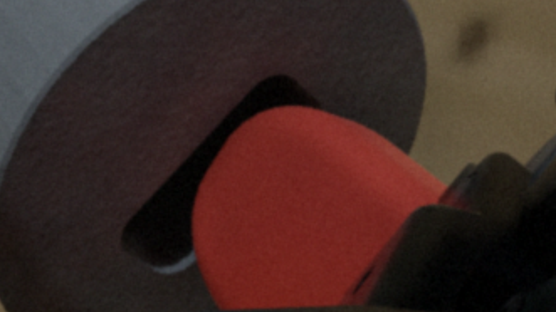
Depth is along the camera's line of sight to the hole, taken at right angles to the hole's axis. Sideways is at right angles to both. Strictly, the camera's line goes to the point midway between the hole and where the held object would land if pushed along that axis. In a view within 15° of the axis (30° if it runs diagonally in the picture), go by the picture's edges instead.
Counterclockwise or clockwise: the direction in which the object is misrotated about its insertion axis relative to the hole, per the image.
counterclockwise
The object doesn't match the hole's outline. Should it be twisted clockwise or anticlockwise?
clockwise
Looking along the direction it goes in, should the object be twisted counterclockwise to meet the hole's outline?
No.
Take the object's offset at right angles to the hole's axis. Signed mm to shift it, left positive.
4.0 mm
